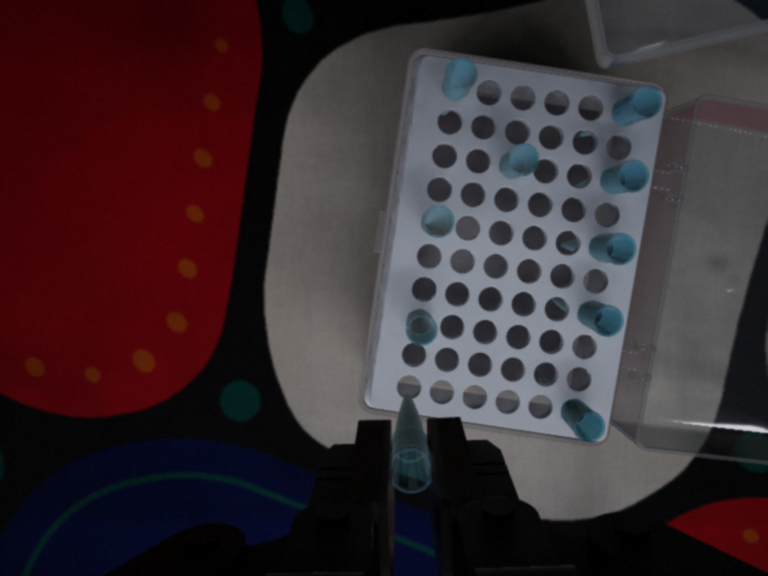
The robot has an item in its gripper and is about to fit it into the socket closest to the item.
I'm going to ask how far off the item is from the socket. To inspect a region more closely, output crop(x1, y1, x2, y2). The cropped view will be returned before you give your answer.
crop(340, 340, 440, 440)
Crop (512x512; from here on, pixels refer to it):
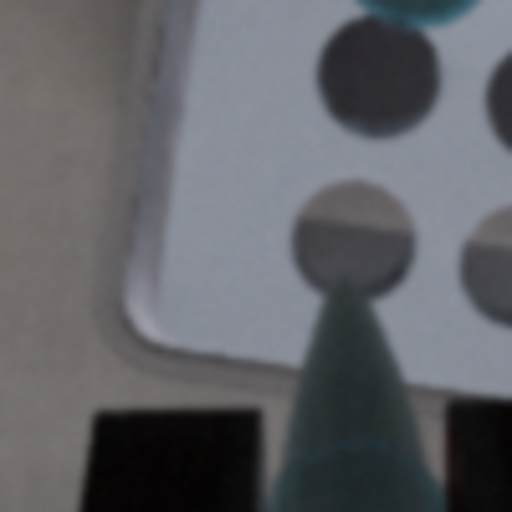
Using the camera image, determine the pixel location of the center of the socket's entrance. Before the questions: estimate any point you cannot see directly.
[354, 240]
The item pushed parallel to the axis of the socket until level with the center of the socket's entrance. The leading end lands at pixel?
[337, 213]
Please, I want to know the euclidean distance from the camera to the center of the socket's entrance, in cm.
23.9 cm
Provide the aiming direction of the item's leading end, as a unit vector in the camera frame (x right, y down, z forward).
[0.02, -0.06, 1.00]
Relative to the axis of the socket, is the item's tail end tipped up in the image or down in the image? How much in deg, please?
Up, 1°
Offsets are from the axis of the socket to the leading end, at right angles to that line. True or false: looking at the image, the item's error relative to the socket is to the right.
False
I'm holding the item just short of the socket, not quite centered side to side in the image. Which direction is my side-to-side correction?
Rightward.
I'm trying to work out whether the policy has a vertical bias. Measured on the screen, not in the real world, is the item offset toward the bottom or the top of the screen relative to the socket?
Top
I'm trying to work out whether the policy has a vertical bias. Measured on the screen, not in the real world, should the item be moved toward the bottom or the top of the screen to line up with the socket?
Bottom
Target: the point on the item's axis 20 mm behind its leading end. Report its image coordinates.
[349, 366]
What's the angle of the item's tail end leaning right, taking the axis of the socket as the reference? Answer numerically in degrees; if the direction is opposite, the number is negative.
-1
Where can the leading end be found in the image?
[345, 287]
